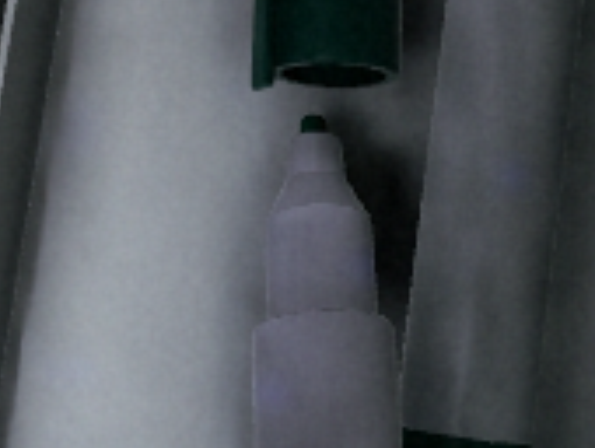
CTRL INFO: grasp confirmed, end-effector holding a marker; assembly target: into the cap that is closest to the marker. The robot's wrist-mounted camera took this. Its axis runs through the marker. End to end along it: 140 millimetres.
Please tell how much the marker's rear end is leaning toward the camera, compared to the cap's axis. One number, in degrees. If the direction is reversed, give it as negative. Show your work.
If it were straight, the marker would be seen about 80° from end-on
It's seen about 61° from end-on
Its rear end leans 80 - 61 = 19° toward the camera, so its leading end points away from the camera
So: +19

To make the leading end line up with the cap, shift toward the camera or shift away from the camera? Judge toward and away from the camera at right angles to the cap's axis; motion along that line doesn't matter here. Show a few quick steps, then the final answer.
Leading end at [312, 116], cap at [333, 75]
Gap along the axis ≈ 4.7 mm
Pushed straight in, it lands at [313, 81]
Its miss has a component of 6.8 px away from the camera
Scale that way ≈ 1.54 px/mm
Offset = 6.8 / 1.54 = 4.4 mm
So: Toward

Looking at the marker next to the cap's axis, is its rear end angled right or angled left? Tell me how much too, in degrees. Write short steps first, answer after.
Leading end at [312, 116]
30 mm back along its center line: [322, 330]
If it were straight, that would be at [305, 340]
The difference has a component of 17.3 px right
At about 7.84 px/mm, that's 17.3 / 7.84 = 2.2 mm
Its rear end leans asin(2.2 / 30) = 4° that way, so its leading end points left
So: 4 deg right
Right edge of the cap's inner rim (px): [387, 77]
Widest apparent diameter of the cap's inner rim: 106 px
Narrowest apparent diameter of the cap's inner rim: 22 px
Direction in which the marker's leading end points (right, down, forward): [-0.05, -0.91, 0.40]
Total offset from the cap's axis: 5.1 mm
